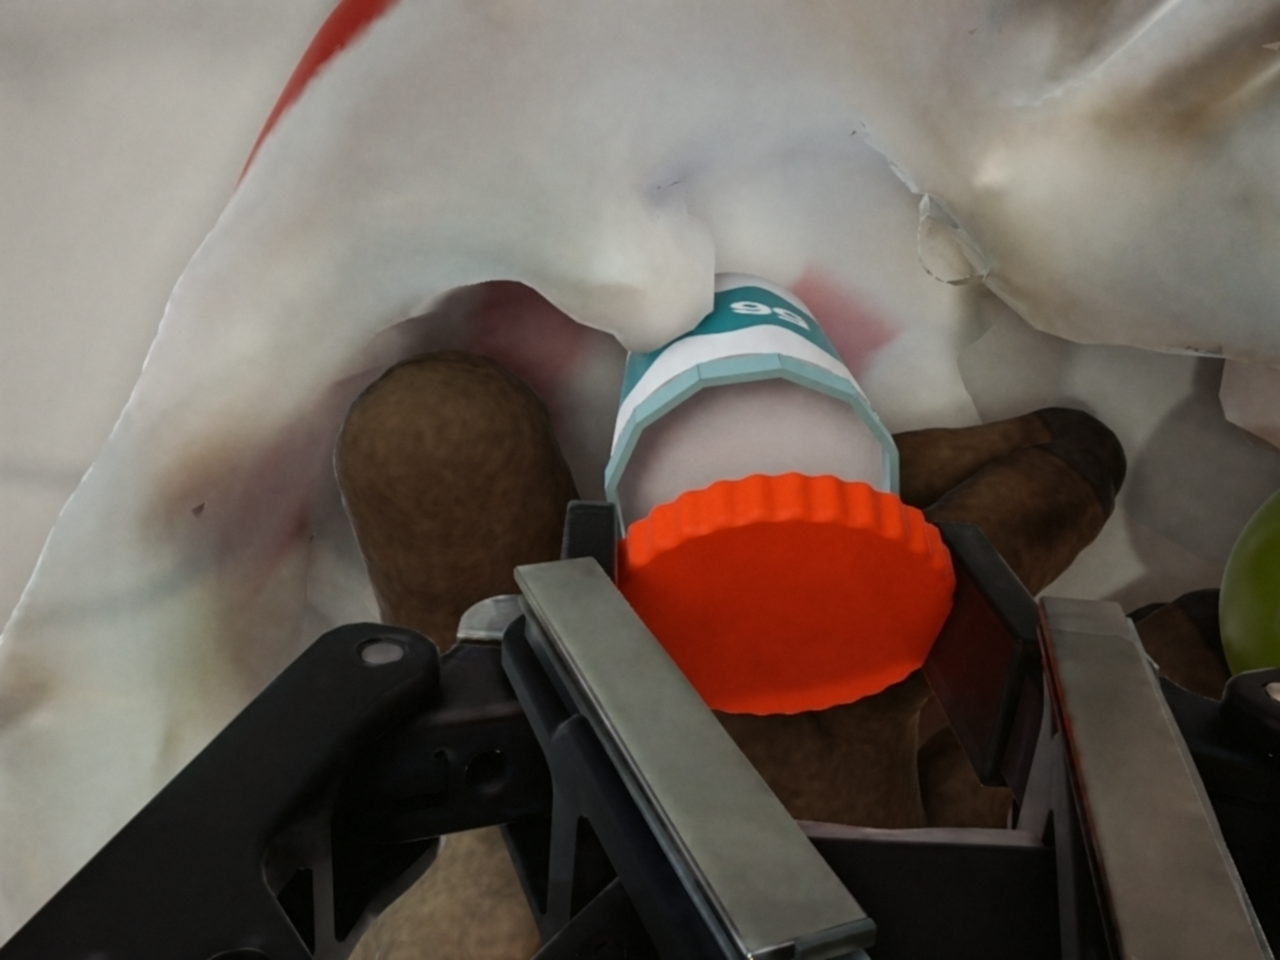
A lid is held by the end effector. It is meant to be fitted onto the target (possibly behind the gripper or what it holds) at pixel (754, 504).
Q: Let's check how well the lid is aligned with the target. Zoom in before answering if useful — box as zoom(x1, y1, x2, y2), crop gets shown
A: zoom(340, 250, 1010, 920)
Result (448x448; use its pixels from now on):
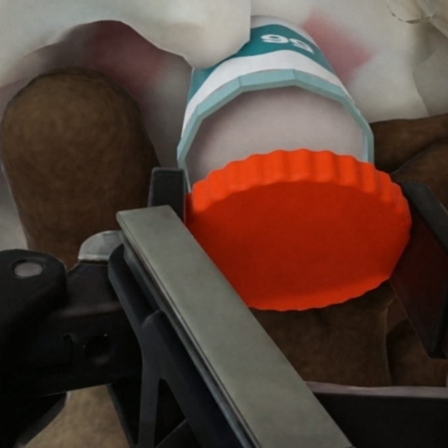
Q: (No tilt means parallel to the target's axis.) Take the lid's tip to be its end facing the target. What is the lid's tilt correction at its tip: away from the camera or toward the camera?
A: The tip needs 17° away from the camera.
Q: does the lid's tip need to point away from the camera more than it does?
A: yes
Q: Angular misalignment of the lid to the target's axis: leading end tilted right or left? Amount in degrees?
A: right, 5 degrees
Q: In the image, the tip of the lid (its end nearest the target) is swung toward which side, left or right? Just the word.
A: right
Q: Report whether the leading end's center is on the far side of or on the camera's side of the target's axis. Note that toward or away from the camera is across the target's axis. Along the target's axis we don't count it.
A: far side
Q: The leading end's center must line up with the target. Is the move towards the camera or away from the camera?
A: towards
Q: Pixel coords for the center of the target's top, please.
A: x=276, y=170
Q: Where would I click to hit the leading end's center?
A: x=289, y=223
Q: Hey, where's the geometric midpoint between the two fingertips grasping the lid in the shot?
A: x=285, y=208
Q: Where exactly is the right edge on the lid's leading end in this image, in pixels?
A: x=408, y=209
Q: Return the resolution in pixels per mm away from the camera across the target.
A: 3.7
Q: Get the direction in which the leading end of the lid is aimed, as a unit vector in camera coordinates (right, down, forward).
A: [0.00, -0.75, 0.66]
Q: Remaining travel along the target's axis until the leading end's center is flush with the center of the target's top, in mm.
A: 9.6 mm
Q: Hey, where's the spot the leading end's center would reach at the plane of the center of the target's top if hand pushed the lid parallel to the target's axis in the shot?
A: x=284, y=199
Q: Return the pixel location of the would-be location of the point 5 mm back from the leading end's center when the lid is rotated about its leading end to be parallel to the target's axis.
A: x=292, y=237
